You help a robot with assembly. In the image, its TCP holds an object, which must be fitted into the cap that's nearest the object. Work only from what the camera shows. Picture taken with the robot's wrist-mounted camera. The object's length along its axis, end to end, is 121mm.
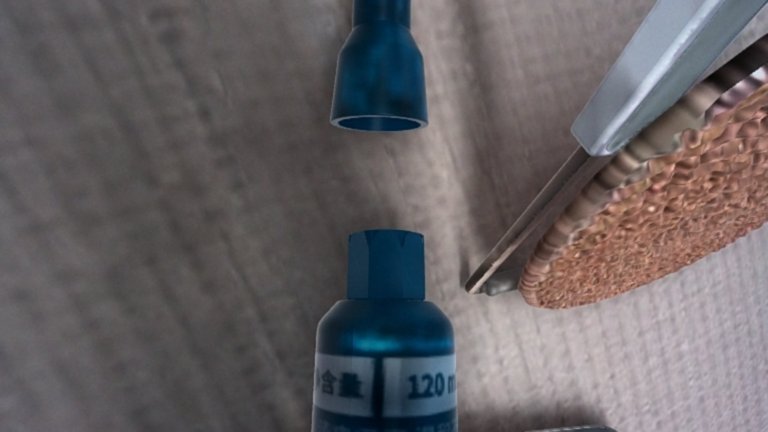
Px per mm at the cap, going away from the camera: 0.5

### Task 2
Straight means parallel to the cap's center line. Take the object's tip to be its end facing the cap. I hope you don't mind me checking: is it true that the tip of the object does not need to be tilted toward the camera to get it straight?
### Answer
No

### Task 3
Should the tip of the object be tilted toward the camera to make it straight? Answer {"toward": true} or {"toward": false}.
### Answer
{"toward": true}
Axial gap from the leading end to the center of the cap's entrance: 35.5 mm
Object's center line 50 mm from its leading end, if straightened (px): (383, 390)
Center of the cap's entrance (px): (379, 124)
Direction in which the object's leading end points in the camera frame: [0.01, -0.97, 0.25]
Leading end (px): (386, 237)

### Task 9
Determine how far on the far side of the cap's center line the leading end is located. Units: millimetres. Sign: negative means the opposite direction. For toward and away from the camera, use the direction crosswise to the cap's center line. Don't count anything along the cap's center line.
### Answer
-1.1
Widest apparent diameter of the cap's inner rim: 83 px
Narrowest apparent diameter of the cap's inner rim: 14 px

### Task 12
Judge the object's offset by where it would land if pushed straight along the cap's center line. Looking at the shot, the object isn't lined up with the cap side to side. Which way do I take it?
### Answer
Left

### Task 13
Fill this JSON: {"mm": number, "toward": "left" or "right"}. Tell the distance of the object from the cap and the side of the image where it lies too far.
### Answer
{"mm": 3.1, "toward": "right"}
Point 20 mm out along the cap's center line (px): (378, 188)
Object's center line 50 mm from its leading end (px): (385, 410)
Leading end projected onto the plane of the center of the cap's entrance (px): (389, 124)
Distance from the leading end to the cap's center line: 3.3 mm
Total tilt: 18 deg
